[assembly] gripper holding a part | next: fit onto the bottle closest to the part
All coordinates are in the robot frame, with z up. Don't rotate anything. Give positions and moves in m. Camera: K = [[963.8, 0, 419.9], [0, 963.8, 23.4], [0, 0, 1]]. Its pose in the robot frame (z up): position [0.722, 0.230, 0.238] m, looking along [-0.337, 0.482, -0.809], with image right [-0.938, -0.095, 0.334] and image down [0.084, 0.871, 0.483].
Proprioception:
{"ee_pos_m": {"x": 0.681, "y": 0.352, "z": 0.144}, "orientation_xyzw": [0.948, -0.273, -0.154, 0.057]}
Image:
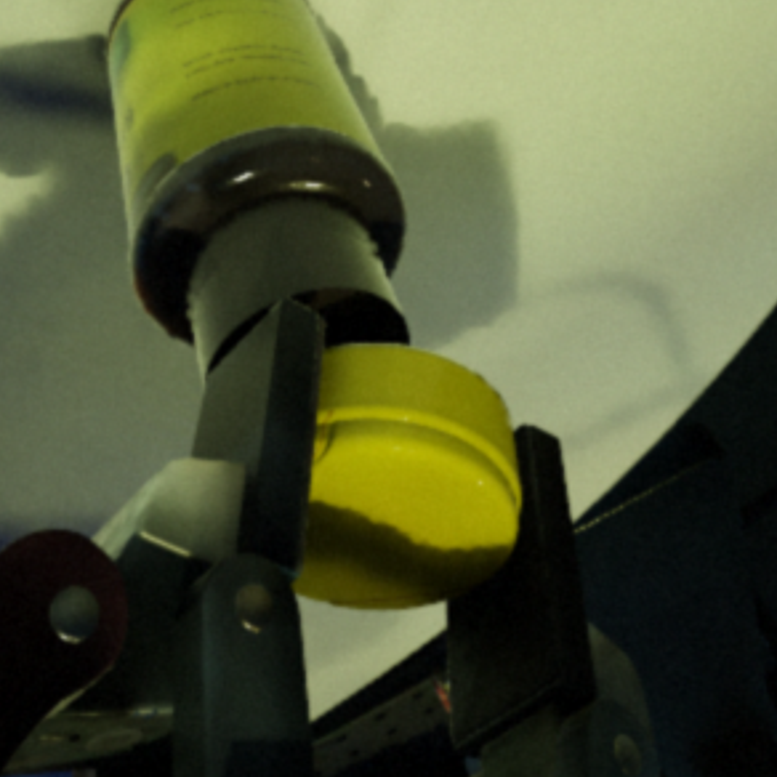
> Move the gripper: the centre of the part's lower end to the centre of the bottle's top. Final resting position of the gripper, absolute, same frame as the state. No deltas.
{"x": 0.689, "y": 0.349, "z": 0.132}
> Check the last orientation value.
[0.948, -0.273, -0.154, 0.057]
